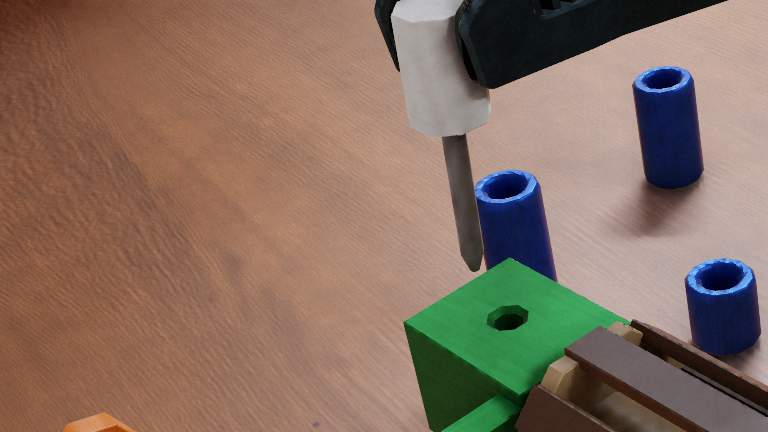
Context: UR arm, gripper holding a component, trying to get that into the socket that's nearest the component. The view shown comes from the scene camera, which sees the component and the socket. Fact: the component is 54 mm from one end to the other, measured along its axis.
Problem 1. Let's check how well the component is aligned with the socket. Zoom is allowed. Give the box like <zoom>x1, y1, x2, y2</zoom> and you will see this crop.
<zoom>330, 100, 630, 400</zoom>
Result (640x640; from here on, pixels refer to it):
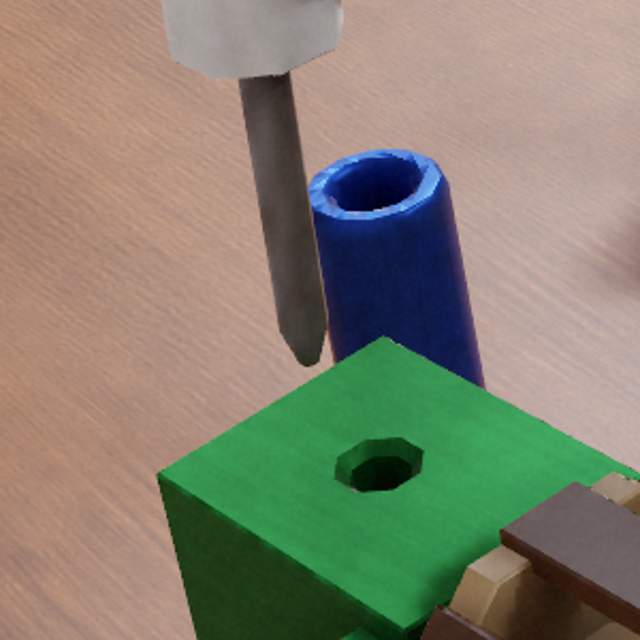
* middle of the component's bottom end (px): (310, 363)
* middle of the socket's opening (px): (378, 465)
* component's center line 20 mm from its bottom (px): (278, 165)
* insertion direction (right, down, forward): [0.20, 0.83, 0.51]
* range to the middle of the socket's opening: 29.9 cm
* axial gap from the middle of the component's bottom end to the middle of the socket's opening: 13.2 mm
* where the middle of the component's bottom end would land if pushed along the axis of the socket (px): (335, 482)
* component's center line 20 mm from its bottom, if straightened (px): (269, 171)
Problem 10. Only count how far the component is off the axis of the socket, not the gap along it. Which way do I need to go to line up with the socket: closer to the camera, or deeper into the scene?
Deeper into the scene.
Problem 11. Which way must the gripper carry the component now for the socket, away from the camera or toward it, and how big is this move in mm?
Away from the camera, 1.3 mm.
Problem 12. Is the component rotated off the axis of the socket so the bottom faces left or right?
left
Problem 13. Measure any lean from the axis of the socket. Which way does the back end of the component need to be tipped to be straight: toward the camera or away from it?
The back end needs to be tipped toward the camera.
